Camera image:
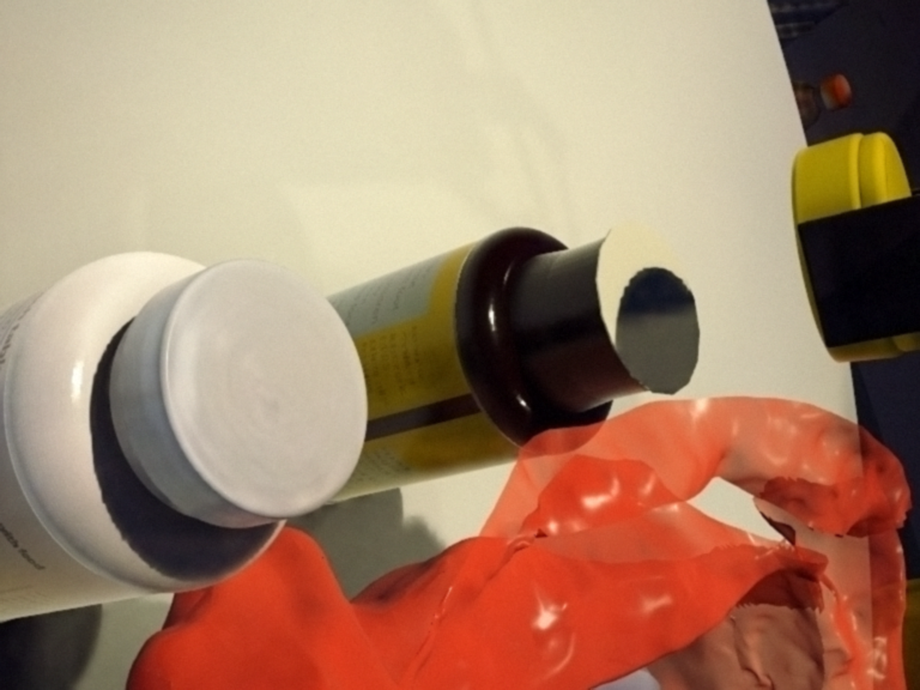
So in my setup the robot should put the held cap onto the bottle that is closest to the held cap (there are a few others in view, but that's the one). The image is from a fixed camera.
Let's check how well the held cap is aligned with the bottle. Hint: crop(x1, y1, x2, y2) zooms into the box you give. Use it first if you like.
crop(510, 80, 920, 490)
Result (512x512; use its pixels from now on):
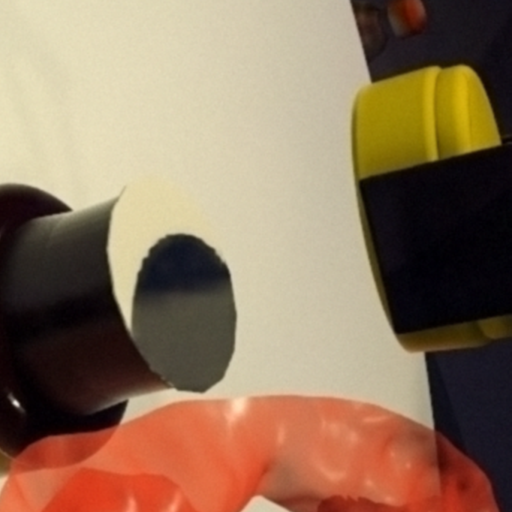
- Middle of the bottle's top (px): x=175, y=283
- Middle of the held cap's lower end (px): x=389, y=219
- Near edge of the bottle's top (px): x=117, y=300
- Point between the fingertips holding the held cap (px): x=397, y=239
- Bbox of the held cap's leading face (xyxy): [350, 85, 423, 352]
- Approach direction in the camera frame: [-0.74, 0.22, 0.63]
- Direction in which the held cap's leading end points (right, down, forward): [-0.88, 0.16, 0.45]
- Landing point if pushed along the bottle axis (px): x=176, y=281

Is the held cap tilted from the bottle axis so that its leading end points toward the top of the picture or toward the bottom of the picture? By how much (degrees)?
5 degrees up

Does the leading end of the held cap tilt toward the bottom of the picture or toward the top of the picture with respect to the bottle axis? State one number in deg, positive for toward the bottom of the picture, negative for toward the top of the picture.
-5

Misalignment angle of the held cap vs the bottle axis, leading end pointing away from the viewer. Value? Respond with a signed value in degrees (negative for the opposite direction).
-12

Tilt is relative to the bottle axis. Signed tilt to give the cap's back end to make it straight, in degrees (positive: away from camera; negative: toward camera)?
-12°

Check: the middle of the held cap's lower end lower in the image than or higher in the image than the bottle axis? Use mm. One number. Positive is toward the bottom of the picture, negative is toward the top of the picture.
-0.3

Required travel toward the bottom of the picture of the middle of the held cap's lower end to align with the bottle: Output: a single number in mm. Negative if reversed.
0.3
